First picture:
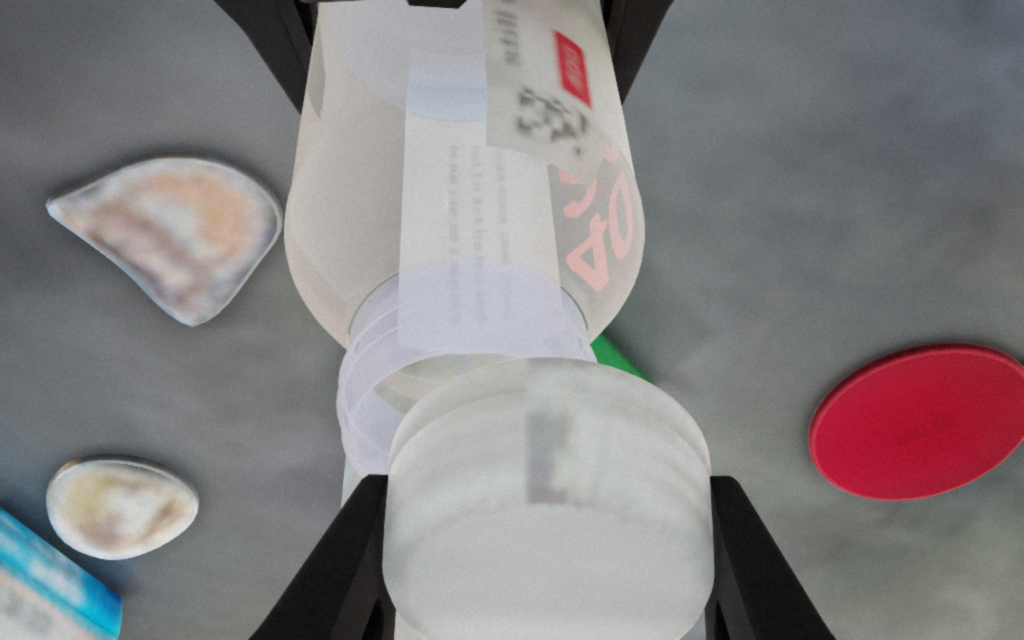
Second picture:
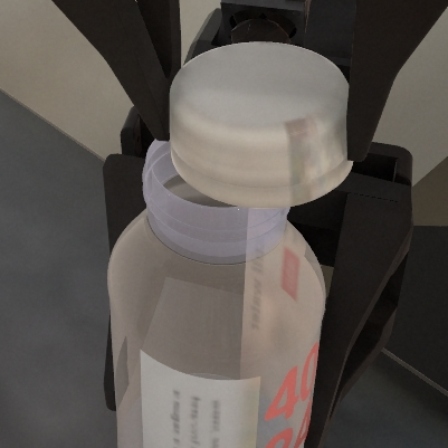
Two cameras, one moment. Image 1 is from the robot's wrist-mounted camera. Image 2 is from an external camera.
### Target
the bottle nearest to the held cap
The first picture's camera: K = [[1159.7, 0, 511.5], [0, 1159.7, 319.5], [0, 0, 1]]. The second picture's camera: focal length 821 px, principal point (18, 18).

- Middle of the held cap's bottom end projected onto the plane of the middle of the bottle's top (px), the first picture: (546, 437)
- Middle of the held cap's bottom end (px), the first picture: (549, 465)
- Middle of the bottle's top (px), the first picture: (471, 439)
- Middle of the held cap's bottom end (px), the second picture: (259, 152)

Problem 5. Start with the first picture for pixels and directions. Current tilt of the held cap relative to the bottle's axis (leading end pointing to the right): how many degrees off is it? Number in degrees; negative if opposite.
5

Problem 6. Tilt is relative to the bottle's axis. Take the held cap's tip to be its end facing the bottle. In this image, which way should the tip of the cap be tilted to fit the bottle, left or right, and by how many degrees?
Left, 5 degrees

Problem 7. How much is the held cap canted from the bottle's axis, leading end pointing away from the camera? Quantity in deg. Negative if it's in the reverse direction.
1

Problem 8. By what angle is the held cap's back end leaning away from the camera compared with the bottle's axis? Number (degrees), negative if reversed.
-1

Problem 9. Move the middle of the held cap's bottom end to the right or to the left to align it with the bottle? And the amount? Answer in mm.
10 mm left

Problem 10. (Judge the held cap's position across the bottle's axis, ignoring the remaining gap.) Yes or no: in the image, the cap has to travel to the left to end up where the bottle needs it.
Yes
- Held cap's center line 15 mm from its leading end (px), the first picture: (547, 558)
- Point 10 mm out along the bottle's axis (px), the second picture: (217, 128)
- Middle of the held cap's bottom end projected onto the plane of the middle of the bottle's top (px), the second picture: (258, 168)

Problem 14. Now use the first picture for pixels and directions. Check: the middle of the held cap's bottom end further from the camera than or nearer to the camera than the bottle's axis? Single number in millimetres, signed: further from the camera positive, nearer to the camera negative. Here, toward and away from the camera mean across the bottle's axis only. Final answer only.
0

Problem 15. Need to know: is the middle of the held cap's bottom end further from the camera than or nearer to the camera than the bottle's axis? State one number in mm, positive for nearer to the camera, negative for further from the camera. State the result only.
0
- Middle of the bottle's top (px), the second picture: (216, 160)
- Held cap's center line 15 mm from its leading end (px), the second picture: (257, 101)
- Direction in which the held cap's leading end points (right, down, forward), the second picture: [0.17, 0.87, 0.46]
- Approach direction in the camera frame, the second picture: [0.10, 0.86, 0.50]

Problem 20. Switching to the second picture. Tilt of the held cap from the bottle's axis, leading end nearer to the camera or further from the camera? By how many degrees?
2° nearer
